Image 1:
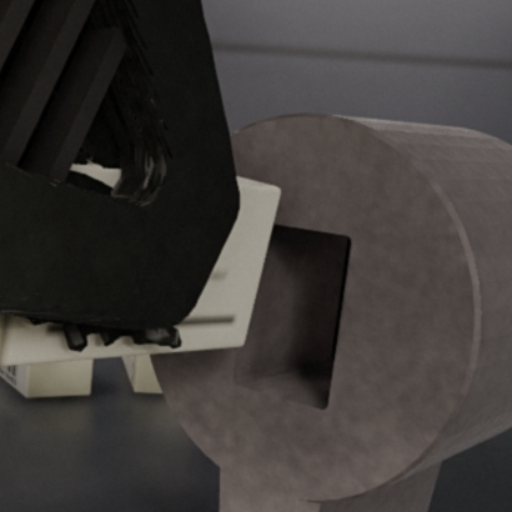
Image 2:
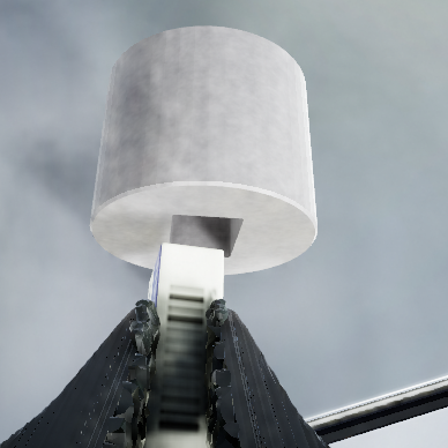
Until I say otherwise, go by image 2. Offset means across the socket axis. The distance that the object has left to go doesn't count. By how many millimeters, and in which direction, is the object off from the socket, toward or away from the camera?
7 mm toward the camera
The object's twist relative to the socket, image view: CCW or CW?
CW
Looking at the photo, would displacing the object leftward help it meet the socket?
No
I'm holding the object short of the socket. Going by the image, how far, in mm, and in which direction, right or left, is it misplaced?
3 mm, left
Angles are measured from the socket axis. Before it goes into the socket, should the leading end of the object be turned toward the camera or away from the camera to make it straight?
toward
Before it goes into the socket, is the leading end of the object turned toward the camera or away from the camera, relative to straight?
away
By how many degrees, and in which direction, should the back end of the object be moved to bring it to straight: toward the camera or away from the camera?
4°, away from the camera
